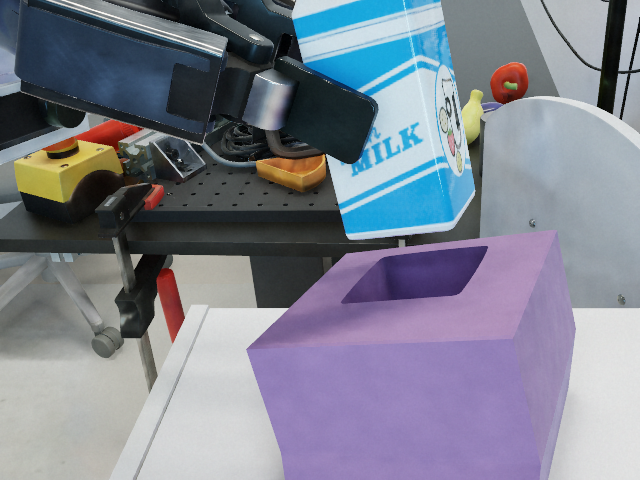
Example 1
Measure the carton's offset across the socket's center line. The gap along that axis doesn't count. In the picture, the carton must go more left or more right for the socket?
More left

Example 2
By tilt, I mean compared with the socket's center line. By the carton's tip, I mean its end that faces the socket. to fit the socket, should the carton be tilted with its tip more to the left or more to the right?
right

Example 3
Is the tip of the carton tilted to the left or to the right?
The tip is tilted to the left.

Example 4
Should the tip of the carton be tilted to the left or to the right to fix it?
The tip should be tilted to the right.

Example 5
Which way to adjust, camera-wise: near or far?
Near.
